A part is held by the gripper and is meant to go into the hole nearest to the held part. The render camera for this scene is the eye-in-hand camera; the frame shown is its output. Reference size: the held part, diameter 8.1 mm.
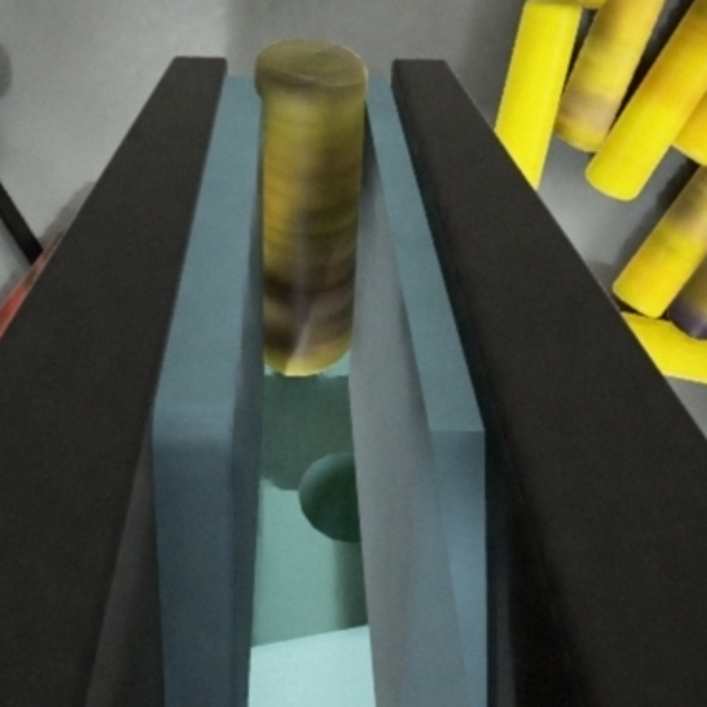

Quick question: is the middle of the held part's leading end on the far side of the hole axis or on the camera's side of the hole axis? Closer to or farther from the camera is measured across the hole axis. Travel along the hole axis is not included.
Camera's side
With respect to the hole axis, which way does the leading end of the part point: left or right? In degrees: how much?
0.0°
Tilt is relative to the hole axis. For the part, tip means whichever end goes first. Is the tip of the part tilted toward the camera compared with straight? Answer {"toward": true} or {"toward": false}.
{"toward": true}
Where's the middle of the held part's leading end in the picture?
(303, 352)
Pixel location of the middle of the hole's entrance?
(349, 495)
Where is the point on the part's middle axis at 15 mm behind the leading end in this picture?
(308, 200)
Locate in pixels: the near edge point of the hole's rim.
(348, 543)
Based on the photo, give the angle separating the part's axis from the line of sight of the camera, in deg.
48.4
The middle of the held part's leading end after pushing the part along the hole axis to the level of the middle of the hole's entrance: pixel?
(299, 497)
